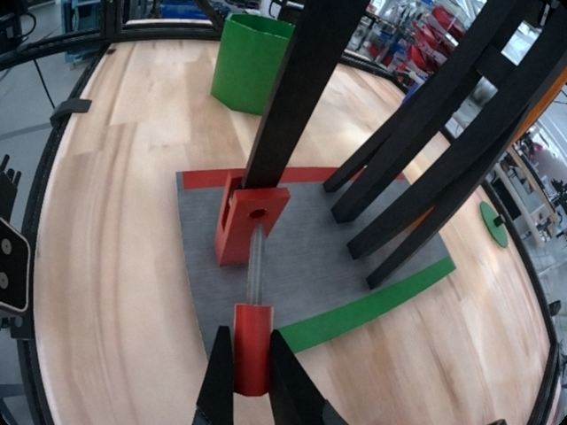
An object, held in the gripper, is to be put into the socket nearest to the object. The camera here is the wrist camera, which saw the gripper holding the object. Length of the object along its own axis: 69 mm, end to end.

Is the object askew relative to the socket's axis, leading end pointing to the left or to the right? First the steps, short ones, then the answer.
Leading end at (259, 224)
50 mm back along its center line: (252, 346)
If it were straight, that would be at (299, 343)
The difference has a component of 47.2 px to the left
At about 2.68 px/mm, that's 47.2 / 2.68 = 17.6 mm
Its tail end leans asin(17.6 / 50) = 21° that way, so its leading end points to the right
=> right
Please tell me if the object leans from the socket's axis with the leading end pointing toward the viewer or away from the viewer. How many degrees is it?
toward, 8 degrees
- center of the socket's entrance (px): (258, 215)
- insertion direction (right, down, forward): [-0.31, -0.84, 0.45]
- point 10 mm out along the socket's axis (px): (264, 236)
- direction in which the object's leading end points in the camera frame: [0.04, -0.94, 0.35]
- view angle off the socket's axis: 62 degrees
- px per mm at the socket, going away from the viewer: 1.1
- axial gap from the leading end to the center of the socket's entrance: 2.9 mm
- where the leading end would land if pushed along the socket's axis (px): (257, 218)
